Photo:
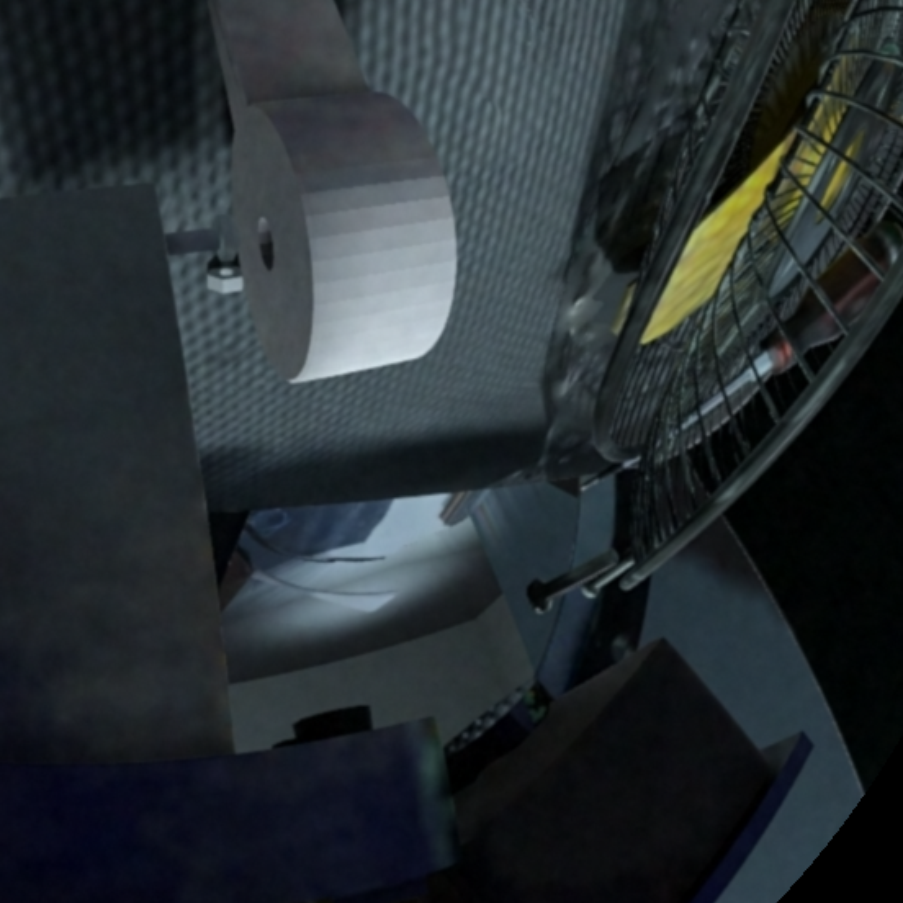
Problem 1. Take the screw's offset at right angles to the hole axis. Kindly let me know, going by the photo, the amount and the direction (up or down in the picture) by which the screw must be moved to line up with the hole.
Down, 1.7 mm

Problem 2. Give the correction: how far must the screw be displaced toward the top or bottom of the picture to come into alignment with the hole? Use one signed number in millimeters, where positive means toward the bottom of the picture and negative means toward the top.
+1.7 mm

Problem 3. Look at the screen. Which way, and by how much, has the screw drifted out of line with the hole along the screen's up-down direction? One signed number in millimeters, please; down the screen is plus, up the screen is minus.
-1.7 mm

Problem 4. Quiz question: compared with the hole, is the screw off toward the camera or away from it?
Toward it
